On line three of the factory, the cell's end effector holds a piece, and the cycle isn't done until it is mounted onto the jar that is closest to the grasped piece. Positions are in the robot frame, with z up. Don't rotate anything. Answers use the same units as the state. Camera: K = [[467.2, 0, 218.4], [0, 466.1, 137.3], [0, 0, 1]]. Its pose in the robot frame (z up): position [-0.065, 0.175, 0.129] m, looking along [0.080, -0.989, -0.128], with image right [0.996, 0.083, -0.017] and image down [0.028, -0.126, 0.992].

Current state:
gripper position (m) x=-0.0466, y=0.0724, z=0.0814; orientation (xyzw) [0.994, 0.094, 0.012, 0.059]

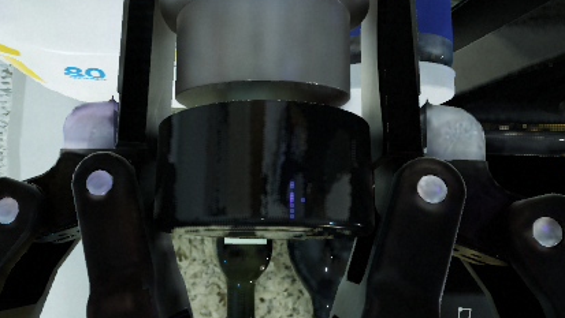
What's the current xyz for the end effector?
x=-0.0466, y=0.0724, z=0.0814
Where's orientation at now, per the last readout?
[0.994, 0.094, 0.012, 0.059]
